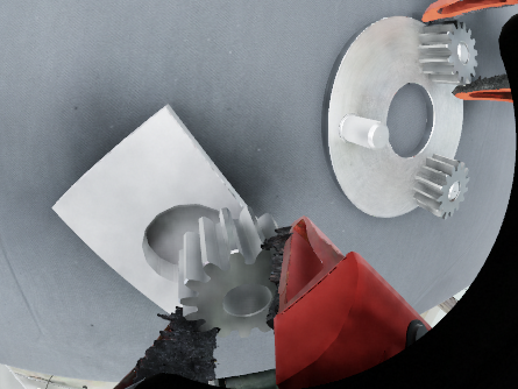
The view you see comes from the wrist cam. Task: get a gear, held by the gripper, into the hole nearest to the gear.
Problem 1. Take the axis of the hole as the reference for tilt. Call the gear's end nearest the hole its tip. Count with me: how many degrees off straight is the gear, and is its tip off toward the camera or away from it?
3 degrees, toward the camera.

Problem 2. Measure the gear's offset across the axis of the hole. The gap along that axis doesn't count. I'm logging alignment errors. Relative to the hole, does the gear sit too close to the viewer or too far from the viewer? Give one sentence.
It sits too close to the viewer.

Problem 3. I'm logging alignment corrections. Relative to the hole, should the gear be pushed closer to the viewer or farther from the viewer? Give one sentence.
It should be pushed farther from the viewer.

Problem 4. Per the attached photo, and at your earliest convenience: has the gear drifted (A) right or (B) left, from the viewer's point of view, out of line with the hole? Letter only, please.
A

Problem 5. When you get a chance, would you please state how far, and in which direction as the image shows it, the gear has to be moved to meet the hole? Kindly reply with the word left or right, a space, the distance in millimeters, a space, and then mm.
left 17.2 mm

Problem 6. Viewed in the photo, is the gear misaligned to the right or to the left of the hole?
Right

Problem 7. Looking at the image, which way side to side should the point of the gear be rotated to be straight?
Left
